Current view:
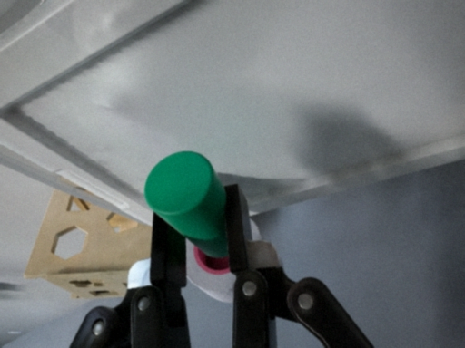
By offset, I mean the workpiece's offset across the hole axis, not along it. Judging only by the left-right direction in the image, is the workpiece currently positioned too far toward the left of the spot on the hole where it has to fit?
No

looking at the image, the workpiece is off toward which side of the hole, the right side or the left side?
the right side

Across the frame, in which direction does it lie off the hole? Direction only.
right

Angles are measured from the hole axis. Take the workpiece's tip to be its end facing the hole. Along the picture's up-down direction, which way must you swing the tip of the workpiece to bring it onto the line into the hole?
Downward

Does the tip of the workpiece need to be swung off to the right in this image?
No.
